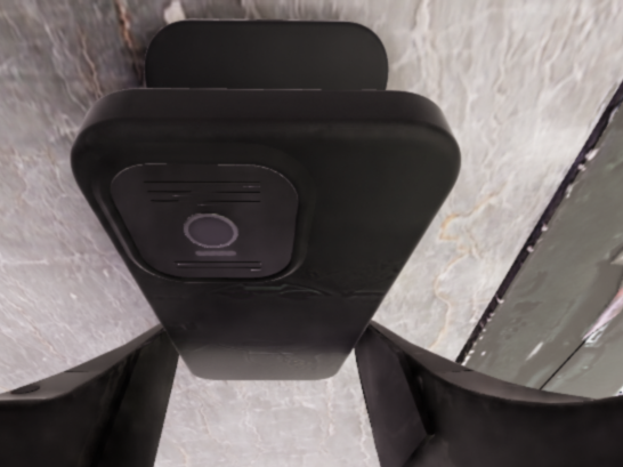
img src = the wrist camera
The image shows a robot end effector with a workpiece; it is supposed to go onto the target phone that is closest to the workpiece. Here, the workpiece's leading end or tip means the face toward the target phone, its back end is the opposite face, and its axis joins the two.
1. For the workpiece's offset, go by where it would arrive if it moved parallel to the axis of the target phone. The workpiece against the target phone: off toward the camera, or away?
away
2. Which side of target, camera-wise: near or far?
Far.
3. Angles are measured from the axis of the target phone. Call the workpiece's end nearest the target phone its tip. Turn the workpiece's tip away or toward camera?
away
